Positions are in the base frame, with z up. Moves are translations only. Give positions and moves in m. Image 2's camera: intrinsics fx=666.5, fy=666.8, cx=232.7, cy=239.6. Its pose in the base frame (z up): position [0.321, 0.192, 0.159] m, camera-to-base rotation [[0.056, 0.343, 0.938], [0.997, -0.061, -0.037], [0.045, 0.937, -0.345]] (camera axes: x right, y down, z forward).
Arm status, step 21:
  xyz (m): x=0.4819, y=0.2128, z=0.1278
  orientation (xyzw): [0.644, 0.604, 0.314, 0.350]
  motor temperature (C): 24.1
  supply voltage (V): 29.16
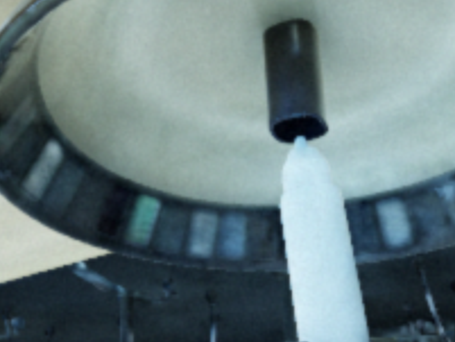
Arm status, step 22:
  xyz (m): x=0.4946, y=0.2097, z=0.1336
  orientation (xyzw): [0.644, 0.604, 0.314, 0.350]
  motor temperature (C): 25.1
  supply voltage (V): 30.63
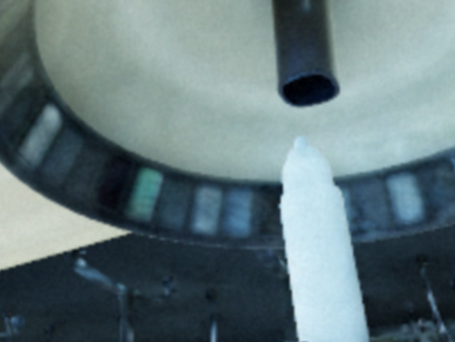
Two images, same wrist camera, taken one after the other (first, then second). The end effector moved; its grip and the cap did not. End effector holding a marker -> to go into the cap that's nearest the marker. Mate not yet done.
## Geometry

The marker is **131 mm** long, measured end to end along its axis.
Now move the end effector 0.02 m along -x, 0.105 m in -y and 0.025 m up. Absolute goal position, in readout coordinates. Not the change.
x=0.4746, y=0.1047, z=0.1586
